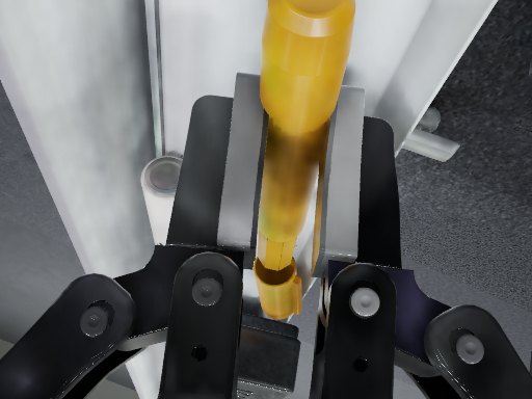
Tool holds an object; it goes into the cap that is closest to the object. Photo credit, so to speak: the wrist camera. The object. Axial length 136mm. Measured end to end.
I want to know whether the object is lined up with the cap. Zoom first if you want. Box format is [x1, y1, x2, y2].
[210, 150, 360, 300]
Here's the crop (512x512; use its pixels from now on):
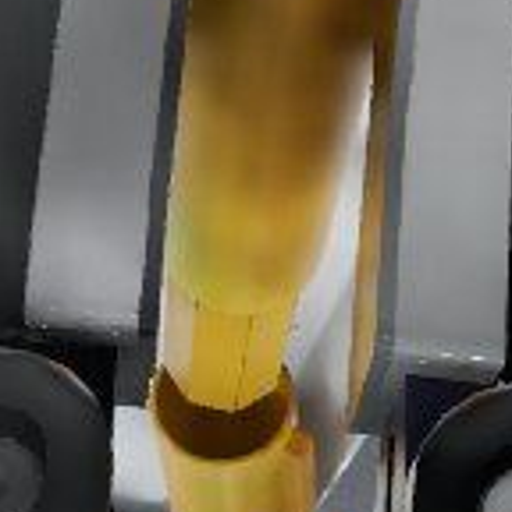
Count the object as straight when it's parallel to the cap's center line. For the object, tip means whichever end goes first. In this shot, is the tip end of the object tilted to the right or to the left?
It's tilted to the left.
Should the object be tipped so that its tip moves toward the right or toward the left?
Its tip should move toward the right.
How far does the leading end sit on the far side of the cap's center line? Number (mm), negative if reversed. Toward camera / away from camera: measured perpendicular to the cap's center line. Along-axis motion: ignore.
4.2
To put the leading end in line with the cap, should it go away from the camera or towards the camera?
Towards
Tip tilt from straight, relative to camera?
8° away from the camera.
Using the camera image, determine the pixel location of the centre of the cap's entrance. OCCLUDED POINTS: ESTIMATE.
(222, 397)
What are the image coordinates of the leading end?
(224, 352)
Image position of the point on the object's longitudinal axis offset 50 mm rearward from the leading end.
(250, 179)
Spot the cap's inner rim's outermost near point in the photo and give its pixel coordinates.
(227, 460)
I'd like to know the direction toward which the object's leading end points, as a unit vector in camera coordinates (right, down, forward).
[-0.03, 0.39, 0.92]
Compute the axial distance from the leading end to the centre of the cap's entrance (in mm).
2.7 mm
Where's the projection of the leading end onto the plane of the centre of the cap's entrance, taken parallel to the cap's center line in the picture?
(225, 362)
